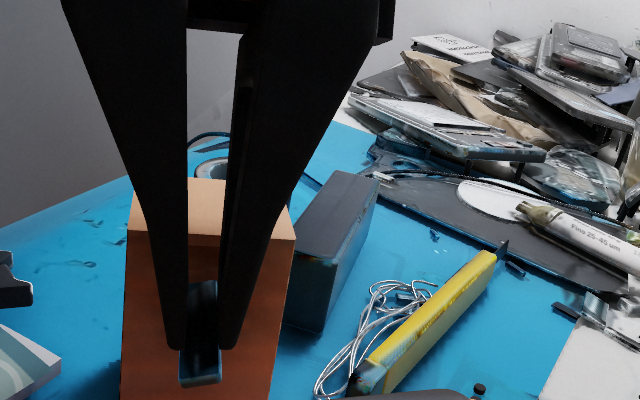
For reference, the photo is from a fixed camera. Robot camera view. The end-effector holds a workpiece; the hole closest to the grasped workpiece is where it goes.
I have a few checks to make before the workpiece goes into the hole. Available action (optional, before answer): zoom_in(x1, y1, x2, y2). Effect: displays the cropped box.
zoom_in(120, 200, 300, 380)
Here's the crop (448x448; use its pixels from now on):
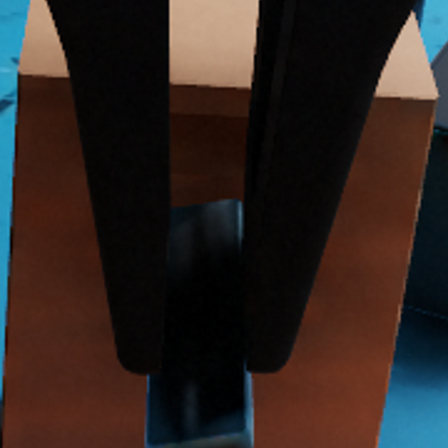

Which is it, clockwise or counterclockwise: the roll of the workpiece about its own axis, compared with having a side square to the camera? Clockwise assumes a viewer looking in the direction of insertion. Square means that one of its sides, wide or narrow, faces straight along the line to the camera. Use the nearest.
Counterclockwise

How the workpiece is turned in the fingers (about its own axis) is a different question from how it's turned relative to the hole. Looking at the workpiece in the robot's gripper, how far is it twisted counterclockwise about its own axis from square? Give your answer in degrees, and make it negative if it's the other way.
13

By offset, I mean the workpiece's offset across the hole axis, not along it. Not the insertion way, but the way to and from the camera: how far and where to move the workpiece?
1.7 mm closer to the camera

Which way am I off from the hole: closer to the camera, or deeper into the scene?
Deeper into the scene.

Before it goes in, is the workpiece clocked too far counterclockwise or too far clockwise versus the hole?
counterclockwise

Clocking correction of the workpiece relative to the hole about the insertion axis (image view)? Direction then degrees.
CW 15 deg

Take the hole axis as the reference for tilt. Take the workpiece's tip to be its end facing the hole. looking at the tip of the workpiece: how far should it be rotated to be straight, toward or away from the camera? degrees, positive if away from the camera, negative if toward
+13°

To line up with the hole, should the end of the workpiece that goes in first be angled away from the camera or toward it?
away

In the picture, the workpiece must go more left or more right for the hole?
More right

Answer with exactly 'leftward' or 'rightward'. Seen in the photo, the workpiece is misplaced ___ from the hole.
leftward
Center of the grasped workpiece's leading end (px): (200, 213)
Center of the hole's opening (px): (215, 145)
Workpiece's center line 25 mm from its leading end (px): (199, 415)
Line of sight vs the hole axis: 31°
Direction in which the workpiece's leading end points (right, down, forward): [-0.14, -0.62, 0.77]
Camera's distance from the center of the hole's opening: 17.5 cm
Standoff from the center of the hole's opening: 10.3 mm
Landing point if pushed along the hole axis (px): (199, 160)
